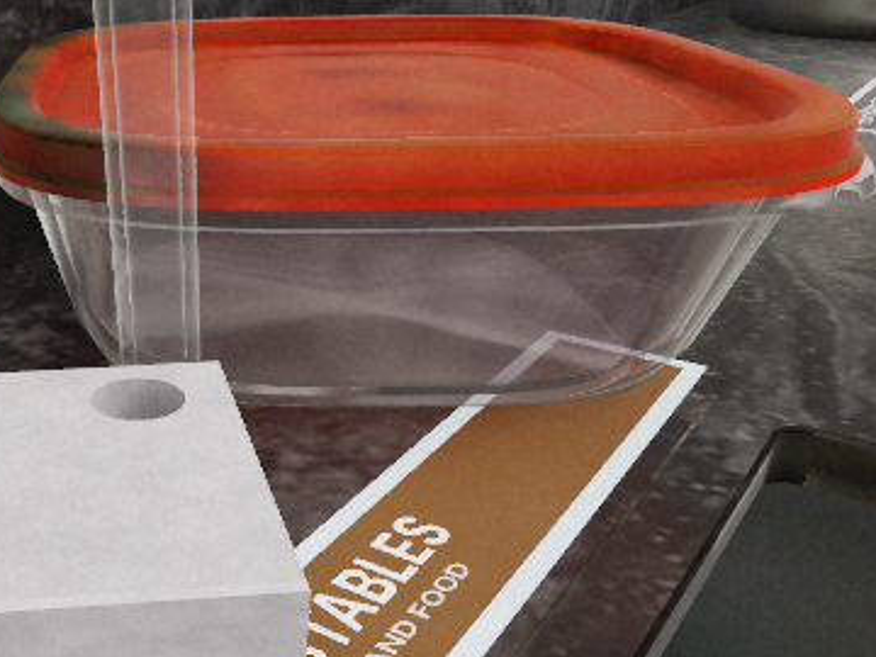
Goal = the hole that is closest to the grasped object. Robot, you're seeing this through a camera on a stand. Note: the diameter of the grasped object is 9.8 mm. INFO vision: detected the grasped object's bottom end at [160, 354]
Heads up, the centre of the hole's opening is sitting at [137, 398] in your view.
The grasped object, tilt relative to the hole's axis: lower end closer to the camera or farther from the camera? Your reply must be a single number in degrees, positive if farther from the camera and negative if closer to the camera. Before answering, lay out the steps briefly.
If it were straight, the grasped object would be seen about 66° from end-on
It's seen about 61° from end-on
Its back end leans 66 - 61 = 5° closer to the camera, so its lower end points farther from the camera
Final answer: 5
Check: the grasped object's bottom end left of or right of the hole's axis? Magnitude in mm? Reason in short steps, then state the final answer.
Lower end at [160, 354], hole at [137, 398]
Gap along the axis ≈ 2.9 mm
Pushed straight in, it lands at [160, 376]
Its miss has a component of 23.0 px right
Scale that way ≈ 8.33 px/mm
Offset = 23.0 / 8.33 = 2.8 mm
Final answer: right, 2.8 mm
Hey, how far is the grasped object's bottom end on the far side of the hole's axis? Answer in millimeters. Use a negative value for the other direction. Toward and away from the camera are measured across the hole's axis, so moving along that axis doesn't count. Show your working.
Lower end at [160, 354], hole at [137, 398]
Gap along the axis ≈ 2.9 mm
Pushed straight in, it lands at [160, 376]
Its miss has a component of 22.1 px farther from the camera
Scale that way ≈ 3.61 px/mm
Offset = 22.1 / 3.61 = 6.1 mm
Final answer: 6.1
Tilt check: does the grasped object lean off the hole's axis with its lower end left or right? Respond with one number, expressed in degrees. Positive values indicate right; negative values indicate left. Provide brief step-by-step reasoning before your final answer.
Lower end at [160, 354]
30 mm back along its center line: [147, 109]
If it were straight, that would be at [158, 102]
The difference has a component of 11.4 px left
At about 9.29 px/mm, that's 11.4 / 9.29 = 1.2 mm
Its back end leans asin(1.2 / 30) = 2° that way, so its lower end points right
Final answer: 2
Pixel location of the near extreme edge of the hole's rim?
[137, 420]
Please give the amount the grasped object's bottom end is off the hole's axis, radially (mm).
6.7 mm
